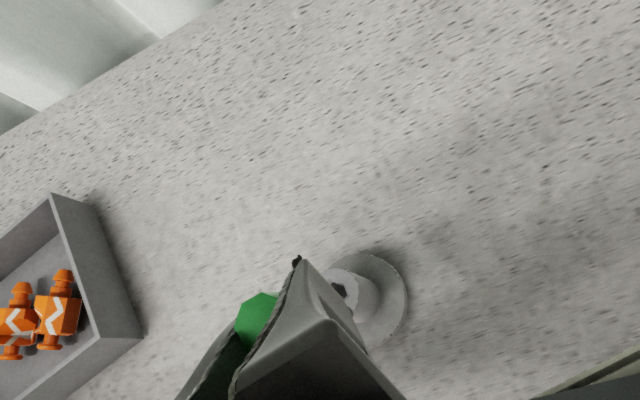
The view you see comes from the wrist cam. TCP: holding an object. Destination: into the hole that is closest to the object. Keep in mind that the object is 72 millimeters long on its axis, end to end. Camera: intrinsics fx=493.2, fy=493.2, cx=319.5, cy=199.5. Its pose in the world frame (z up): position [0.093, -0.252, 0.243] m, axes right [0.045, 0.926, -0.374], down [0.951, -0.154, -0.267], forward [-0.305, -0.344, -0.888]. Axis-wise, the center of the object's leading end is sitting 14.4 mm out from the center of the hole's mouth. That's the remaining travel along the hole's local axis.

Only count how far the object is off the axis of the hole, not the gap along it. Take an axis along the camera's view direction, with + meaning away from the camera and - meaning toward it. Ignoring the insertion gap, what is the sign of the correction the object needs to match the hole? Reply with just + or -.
+
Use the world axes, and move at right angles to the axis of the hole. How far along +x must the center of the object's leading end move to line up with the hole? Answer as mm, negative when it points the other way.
-11
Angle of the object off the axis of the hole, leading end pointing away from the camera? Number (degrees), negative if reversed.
2
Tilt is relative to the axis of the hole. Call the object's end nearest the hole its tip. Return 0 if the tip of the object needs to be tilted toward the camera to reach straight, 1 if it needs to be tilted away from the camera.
0
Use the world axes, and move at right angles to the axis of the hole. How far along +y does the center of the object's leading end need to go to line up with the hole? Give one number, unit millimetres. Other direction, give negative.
-11
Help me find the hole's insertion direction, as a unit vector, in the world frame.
[0.00, 0.00, -1.00]
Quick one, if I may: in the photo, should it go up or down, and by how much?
Up, 7 mm
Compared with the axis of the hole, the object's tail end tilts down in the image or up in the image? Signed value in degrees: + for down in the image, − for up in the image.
6
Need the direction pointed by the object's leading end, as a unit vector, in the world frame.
[-0.10, 0.00, -0.99]
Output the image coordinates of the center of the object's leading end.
(350, 314)
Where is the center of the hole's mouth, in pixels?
(335, 292)
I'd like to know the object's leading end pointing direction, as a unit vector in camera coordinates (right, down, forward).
[0.37, 0.17, 0.91]
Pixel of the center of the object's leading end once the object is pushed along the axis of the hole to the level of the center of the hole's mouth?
(361, 316)
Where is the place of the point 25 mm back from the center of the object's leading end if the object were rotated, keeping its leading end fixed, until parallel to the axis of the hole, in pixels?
(326, 309)
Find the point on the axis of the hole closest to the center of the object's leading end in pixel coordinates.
(322, 289)
